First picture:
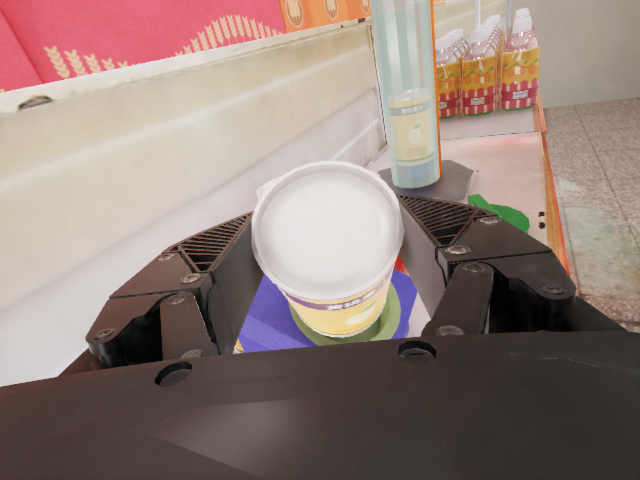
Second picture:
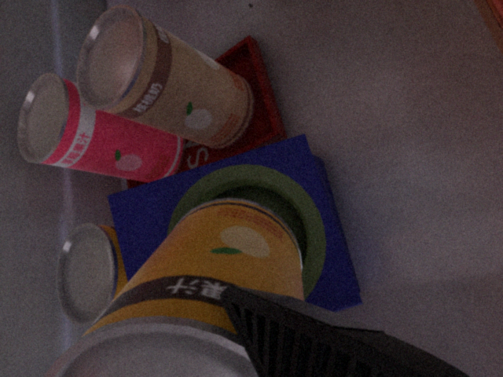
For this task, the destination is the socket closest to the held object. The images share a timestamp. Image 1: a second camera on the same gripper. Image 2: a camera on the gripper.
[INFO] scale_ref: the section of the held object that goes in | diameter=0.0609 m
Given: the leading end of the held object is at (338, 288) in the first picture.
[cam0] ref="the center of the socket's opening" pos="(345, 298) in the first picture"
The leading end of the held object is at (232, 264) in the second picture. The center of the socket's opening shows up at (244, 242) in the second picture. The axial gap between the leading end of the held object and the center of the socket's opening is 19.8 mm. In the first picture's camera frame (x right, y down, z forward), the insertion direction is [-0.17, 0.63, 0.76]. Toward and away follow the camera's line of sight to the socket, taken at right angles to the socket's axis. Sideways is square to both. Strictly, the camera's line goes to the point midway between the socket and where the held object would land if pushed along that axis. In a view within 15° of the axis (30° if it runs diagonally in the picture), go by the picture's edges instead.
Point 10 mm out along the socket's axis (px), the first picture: (348, 291)
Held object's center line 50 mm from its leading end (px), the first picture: (333, 261)
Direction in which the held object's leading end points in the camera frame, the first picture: [0.11, 0.41, 0.91]
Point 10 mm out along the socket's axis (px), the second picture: (243, 242)
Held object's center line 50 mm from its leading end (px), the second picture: (211, 331)
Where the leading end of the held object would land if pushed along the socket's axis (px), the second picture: (237, 262)
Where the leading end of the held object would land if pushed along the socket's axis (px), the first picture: (332, 303)

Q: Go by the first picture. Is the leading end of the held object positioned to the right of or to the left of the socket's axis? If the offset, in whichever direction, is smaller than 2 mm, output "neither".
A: Left

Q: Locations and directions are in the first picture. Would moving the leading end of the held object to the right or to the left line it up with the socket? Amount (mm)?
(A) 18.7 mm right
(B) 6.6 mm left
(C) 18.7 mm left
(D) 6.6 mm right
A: D

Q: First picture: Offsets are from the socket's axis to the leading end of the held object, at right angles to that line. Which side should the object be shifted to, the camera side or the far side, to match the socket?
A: The far side, 7.7 mm.

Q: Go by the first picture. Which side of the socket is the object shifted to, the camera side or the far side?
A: The camera side, 7.7 mm.

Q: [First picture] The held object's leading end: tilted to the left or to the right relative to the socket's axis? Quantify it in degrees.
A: Right, 8°

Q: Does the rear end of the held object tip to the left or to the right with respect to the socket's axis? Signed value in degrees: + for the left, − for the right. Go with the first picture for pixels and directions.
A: 8

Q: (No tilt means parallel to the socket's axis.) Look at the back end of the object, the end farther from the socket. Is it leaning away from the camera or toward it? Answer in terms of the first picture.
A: Toward it

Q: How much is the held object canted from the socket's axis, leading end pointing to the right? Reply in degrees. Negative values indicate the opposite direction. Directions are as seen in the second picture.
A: 1

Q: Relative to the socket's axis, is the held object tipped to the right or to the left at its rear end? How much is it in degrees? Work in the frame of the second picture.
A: Left, 1°
